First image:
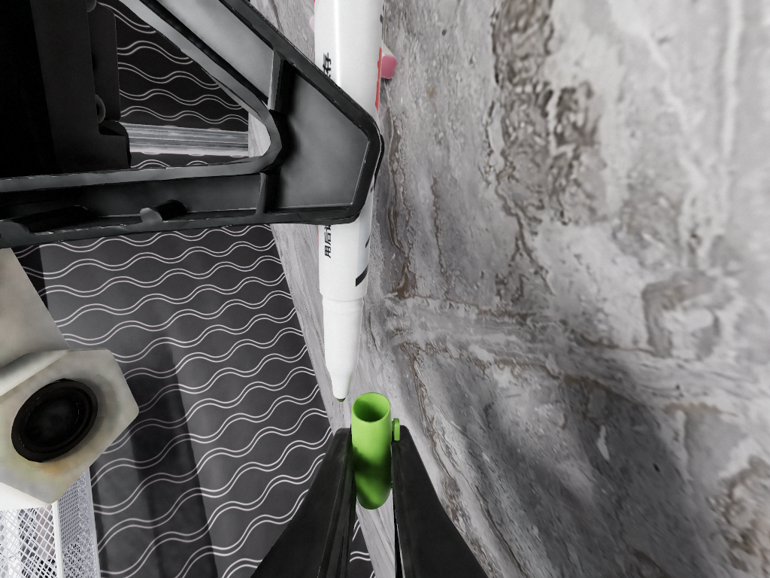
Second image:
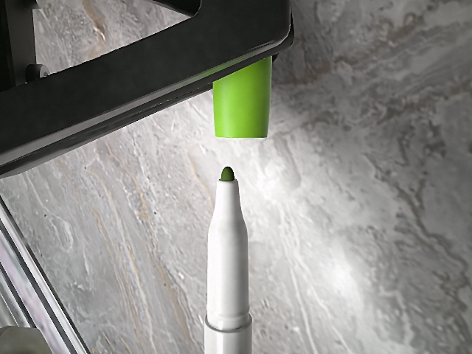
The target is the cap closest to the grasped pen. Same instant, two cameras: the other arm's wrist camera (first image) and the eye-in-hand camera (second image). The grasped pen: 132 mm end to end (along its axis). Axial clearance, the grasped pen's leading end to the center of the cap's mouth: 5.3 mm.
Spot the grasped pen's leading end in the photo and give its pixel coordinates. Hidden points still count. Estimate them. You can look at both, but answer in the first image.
(340, 401)
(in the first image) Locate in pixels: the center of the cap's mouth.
(371, 406)
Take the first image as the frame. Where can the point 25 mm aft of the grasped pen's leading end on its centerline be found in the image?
(342, 319)
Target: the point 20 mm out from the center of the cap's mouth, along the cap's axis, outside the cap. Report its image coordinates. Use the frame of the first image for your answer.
(369, 349)
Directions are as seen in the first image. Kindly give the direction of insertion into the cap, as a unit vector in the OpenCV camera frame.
[0.00, 0.90, 0.44]
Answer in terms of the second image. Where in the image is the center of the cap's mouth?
(241, 136)
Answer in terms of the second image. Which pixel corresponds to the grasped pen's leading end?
(227, 166)
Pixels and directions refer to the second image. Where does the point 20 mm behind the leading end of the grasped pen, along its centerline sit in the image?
(228, 263)
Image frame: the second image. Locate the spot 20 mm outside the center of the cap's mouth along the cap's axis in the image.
(239, 230)
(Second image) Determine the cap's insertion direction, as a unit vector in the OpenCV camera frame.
[0.01, -0.99, -0.13]
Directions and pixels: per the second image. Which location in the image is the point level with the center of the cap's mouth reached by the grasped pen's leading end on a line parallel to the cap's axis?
(227, 138)
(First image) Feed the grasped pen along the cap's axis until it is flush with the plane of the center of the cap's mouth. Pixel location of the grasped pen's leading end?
(342, 415)
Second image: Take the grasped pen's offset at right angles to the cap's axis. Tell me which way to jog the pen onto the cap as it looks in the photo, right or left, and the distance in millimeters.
Right, 2.6 millimeters
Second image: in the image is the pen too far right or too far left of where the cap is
too far left
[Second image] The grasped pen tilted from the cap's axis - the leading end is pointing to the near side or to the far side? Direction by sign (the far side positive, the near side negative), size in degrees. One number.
-5
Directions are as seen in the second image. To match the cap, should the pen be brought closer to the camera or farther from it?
Farther
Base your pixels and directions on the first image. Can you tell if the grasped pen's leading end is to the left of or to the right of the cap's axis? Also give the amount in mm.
8.0 mm left
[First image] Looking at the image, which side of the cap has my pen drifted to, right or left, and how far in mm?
Left, 8.0 mm
